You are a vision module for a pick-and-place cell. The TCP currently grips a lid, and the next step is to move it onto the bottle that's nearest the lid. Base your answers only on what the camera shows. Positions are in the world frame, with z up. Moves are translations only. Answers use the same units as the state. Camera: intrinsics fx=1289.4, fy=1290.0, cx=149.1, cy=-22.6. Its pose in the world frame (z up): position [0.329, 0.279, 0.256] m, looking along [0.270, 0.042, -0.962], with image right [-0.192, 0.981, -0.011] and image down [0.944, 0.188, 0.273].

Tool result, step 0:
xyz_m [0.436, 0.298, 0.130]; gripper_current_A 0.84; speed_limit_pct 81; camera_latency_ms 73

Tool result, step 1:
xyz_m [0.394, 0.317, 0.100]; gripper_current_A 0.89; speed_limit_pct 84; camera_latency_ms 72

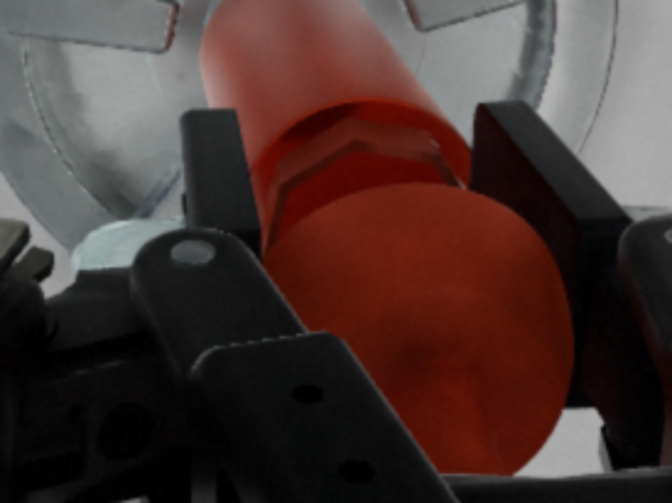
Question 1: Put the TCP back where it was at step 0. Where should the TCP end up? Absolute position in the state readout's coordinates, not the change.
[0.436, 0.298, 0.130]
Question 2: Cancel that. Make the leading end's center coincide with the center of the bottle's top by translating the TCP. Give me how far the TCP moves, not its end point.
[0.005, 0.003, -0.030]
